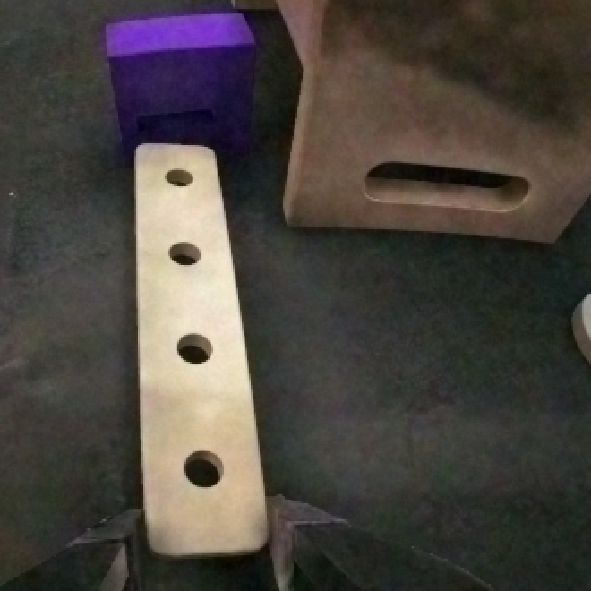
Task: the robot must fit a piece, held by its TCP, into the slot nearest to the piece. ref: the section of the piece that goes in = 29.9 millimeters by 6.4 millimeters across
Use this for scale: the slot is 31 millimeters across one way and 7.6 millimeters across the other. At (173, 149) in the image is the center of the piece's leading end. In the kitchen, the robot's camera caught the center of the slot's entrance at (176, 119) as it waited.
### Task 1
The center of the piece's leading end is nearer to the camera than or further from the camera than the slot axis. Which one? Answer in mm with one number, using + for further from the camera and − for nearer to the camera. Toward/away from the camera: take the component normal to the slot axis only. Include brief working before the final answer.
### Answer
Leading end at (173, 149), slot at (176, 119)
Gap along the axis ≈ 15.2 mm
Pushed straight in, it lands at (169, 126)
Its miss has a component of 5.2 px further from the camera
Scale that way ≈ 1.89 px/mm
Offset = 5.2 / 1.89 = 2.8 mm
So: 2.8

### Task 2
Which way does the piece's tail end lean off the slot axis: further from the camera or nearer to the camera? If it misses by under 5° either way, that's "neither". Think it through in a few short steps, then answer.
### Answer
Leading end at (173, 149)
50 mm back along its center line: (181, 239)
If it were straight, that would be at (191, 243)
The difference has a component of 5.7 px nearer to the camera
At about 1.93 px/mm, that's 5.7 / 1.93 = 3.0 mm
Its tail end leans asin(3.0 / 50) = 3° that way, so its leading end points further from the camera
So: neither

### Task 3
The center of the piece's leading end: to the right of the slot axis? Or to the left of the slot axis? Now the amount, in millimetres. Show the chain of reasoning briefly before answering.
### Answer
Leading end at (173, 149), slot at (176, 119)
Gap along the axis ≈ 15.2 mm
Pushed straight in, it lands at (169, 126)
Its miss has a component of 7.8 px to the left
Scale that way ≈ 2.53 px/mm
Offset = 7.8 / 2.53 = 3.1 mm
So: Left, 3.1 mm

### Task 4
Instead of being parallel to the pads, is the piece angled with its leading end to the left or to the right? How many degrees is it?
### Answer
Left, 1°

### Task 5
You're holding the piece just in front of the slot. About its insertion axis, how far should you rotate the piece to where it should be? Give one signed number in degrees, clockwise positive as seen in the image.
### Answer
-8°

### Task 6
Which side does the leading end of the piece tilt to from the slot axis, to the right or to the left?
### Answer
Right

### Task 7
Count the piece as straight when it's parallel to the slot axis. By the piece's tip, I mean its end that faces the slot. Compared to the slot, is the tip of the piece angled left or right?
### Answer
Right.

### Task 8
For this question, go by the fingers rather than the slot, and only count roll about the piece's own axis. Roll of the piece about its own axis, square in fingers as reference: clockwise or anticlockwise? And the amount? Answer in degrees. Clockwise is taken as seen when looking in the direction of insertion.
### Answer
Clockwise, 8°
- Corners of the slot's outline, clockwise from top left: (135, 117), (215, 109), (214, 123), (137, 131)
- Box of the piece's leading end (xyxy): [138, 141, 209, 157]
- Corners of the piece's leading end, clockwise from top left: (139, 141), (209, 144), (207, 157), (138, 154)
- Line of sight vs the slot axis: 37°
